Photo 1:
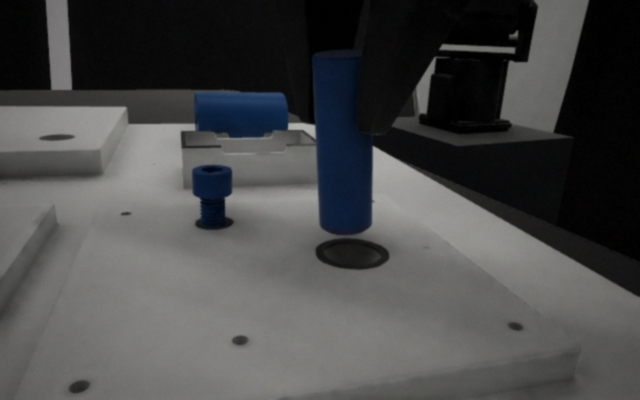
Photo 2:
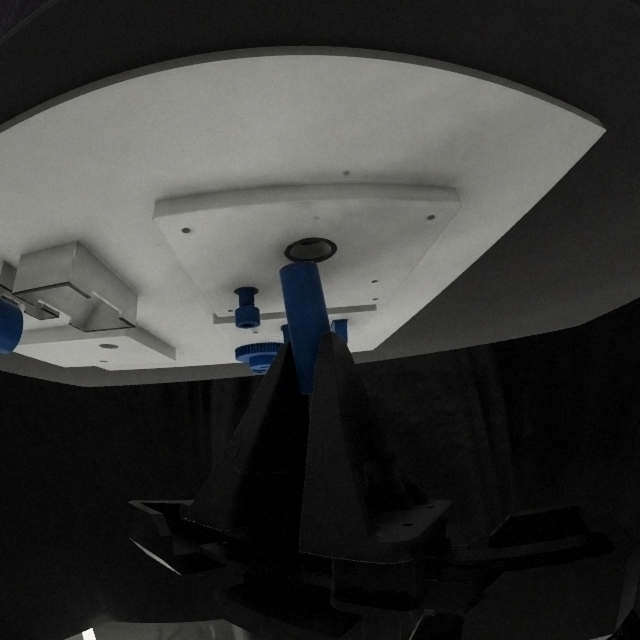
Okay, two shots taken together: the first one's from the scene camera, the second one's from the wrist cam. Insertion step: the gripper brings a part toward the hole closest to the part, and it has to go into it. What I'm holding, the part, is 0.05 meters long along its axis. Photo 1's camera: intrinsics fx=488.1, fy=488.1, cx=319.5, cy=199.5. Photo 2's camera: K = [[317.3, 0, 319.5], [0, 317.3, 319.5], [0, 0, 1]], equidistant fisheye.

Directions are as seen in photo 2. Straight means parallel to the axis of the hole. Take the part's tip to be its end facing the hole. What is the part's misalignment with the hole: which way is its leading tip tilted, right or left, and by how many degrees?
Left, 4 degrees
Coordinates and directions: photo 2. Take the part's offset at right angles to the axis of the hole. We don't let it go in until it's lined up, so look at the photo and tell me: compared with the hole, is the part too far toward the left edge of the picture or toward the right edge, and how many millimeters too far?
Toward the left edge, 6 mm
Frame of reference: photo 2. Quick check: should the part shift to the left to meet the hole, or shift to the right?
It should shift to the right.
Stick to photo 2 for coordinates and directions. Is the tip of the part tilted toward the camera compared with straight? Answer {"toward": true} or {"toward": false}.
{"toward": true}
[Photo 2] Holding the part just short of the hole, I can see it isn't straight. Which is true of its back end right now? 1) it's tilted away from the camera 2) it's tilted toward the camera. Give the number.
1
